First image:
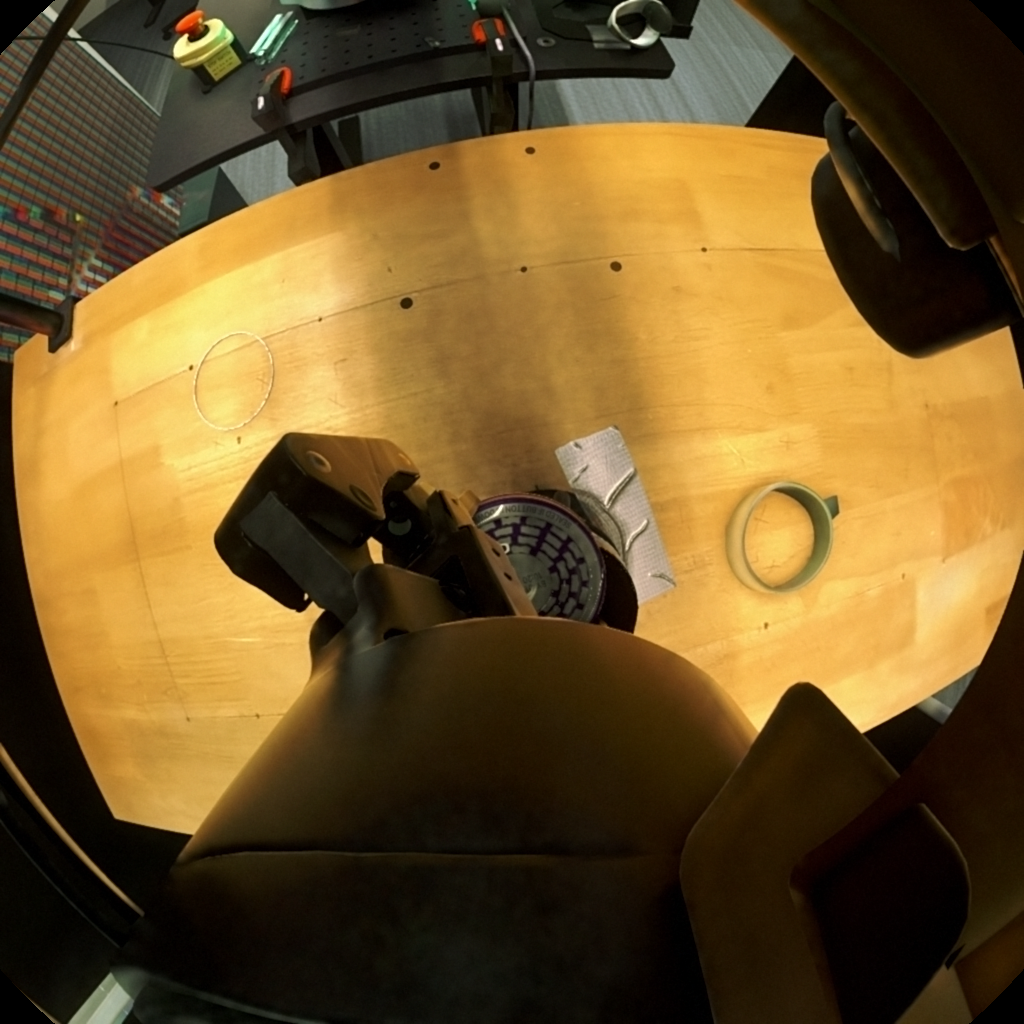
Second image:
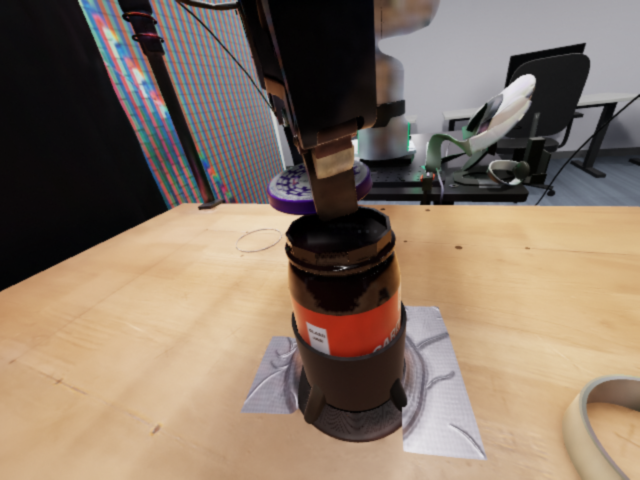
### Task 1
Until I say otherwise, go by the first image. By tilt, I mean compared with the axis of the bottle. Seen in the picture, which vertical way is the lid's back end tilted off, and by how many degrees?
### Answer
Down, 6°

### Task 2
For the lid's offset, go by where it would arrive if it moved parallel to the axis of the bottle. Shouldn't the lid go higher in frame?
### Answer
No

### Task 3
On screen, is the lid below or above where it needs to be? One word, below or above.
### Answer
above

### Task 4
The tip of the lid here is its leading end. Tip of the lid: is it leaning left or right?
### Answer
Left.

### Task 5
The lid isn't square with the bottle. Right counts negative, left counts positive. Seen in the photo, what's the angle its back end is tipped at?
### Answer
-2°

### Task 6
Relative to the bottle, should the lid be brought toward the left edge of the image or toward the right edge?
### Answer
It should be brought toward the right edge.
